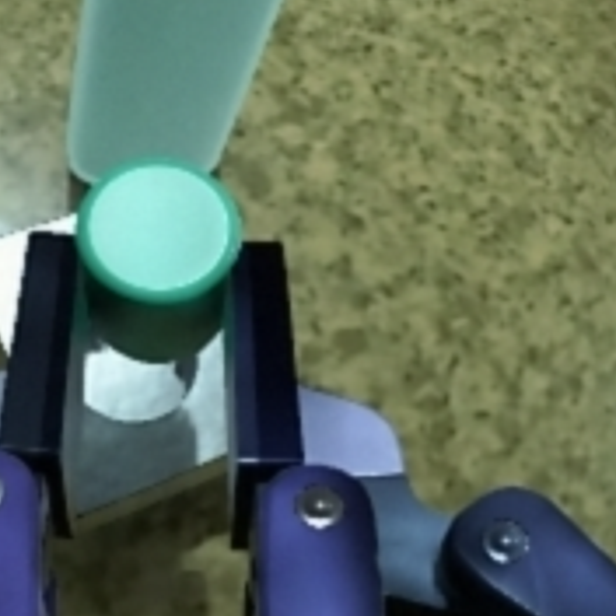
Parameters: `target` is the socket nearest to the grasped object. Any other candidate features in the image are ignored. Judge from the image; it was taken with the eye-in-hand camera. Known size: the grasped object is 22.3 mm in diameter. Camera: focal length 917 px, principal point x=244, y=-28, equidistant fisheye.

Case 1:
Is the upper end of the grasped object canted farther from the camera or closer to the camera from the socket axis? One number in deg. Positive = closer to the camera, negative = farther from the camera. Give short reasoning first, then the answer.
Bottom at x=157, y=298
20 mm back along its center line: x=157, y=243
If it were straight, that would be at x=178, y=245
The difference has a component of 5.2 px closer to the camera
At about 6.43 px/mm, that's 5.2 / 6.43 = 0.8 mm
Its upper end leans asin(0.8 / 20) = 2° that way, so its bottom points farther from the camera
Final answer: +2
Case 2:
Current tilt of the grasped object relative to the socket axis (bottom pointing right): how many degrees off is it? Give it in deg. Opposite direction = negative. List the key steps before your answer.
Bottom at x=157, y=298
20 mm back along its center line: x=157, y=243
If it were straight, that would be at x=178, y=245
The difference has a component of 19.7 px left
At about 7.31 px/mm, that's 19.7 / 7.31 = 2.7 mm
Its upper end leans asin(2.7 / 20) = 8° that way, so its bottom points right
Final answer: +8
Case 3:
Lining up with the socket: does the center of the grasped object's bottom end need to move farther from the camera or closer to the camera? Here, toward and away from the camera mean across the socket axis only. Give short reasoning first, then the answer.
Bottom at x=157, y=298, socket at x=130, y=356
Gap along the axis ≈ 34.6 mm
Pushed straight in, it lands at x=131, y=364
Its miss has a component of 7.3 px closer to the camera
Scale that way ≈ 4.86 px/mm
Offset = 7.3 / 4.86 = 1.5 mm
Final answer: farther
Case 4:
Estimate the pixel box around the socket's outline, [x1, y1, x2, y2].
[62, 294, 198, 420]
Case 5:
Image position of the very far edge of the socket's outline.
x=153, y=299
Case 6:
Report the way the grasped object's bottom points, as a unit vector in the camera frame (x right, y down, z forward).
[-0.08, 0.68, 0.73]
